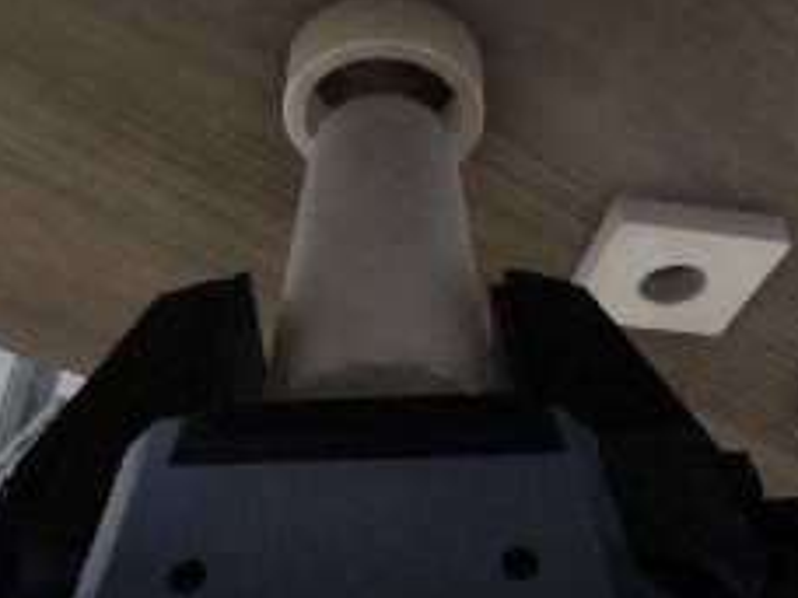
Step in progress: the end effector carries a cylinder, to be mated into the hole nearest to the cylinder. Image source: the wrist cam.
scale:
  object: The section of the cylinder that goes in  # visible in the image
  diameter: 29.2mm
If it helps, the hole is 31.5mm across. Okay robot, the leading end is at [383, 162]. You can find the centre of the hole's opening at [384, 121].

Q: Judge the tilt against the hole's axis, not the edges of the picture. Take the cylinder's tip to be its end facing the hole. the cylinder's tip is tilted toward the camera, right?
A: no
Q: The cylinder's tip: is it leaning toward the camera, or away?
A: away
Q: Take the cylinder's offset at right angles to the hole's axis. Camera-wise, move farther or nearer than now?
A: Nearer
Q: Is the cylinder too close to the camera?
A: No.
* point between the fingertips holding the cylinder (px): [380, 339]
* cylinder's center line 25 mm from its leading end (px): [383, 216]
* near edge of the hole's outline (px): [385, 59]
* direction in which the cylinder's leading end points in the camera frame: [-0.04, -0.46, 0.89]
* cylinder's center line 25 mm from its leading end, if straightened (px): [380, 262]
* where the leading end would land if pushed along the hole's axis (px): [384, 131]
